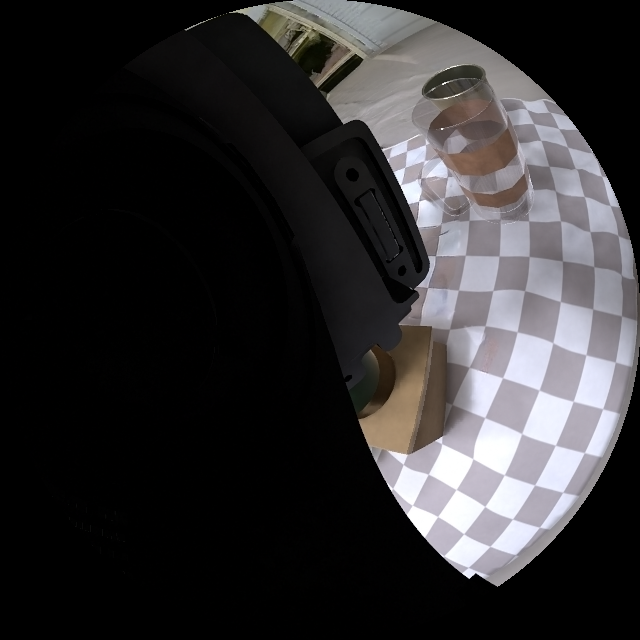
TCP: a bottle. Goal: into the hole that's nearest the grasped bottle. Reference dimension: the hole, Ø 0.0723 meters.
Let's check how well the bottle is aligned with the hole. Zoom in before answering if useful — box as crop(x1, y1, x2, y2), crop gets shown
crop(260, 320, 450, 510)
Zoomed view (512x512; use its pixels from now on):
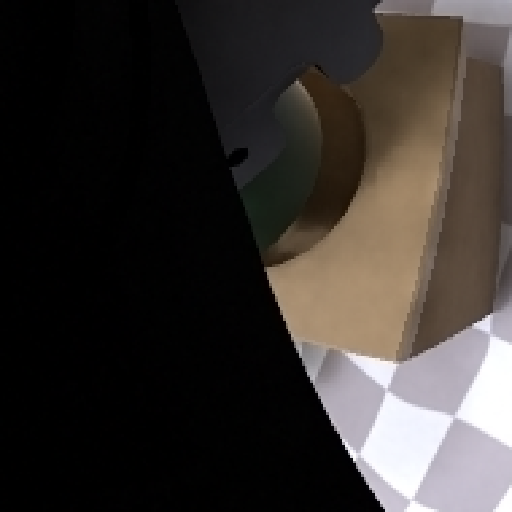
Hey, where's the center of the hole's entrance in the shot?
[249, 154]
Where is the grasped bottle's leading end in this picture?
[209, 163]
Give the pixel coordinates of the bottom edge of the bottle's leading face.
[203, 277]
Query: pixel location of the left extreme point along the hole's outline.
[146, 172]
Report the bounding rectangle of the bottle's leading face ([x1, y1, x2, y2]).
[114, 63, 321, 277]
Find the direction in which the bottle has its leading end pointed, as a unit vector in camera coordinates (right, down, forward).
[0.55, 0.60, 0.57]
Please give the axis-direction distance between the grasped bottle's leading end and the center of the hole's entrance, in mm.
7.8
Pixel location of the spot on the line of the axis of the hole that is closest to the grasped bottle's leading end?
[240, 146]
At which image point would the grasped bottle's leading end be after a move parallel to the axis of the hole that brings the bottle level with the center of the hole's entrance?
[219, 170]
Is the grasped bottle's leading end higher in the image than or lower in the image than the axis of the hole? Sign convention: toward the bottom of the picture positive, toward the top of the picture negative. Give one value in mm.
3.7
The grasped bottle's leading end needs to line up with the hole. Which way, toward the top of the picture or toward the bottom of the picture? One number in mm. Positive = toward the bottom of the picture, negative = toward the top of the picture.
-3.7
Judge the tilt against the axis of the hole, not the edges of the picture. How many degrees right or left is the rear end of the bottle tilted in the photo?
6° left.
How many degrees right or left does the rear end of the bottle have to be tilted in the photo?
6° right.
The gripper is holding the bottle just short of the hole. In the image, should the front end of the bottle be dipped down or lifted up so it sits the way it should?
up
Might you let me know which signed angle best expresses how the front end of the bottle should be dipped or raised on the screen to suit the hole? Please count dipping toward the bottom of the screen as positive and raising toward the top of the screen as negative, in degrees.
-9°
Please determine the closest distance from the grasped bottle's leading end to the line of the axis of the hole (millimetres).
10.8
